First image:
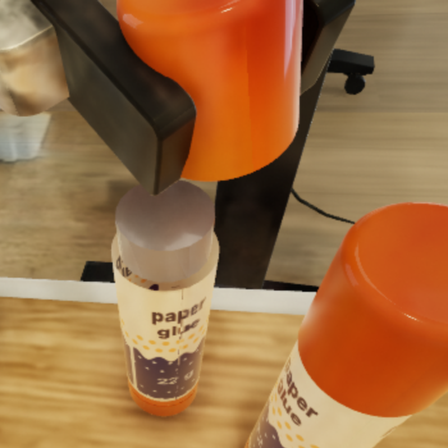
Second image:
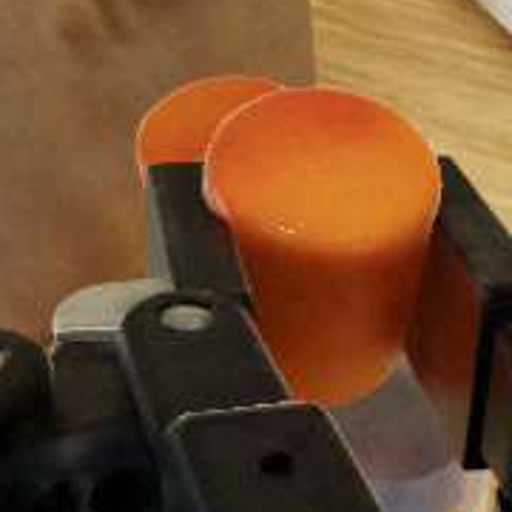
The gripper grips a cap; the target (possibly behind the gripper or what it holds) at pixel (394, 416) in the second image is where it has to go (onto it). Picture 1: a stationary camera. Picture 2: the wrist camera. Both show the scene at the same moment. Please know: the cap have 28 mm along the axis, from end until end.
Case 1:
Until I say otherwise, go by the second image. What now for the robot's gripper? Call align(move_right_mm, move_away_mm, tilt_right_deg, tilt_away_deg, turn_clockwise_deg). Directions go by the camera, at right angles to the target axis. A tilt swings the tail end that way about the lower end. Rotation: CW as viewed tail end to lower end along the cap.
align(10.8, -2.1, -11, 4, 0)
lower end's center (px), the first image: [221, 130]
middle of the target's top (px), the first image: [164, 212]
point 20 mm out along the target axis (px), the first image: [165, 132]
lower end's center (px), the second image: [300, 323]
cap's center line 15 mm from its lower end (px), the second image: [314, 240]
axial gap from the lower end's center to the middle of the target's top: 17.2 mm
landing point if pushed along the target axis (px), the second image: [311, 411]
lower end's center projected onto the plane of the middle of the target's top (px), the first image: [213, 199]
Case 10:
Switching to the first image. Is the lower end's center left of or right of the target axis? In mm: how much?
10.1 mm right
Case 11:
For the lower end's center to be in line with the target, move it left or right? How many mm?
10.1 mm left
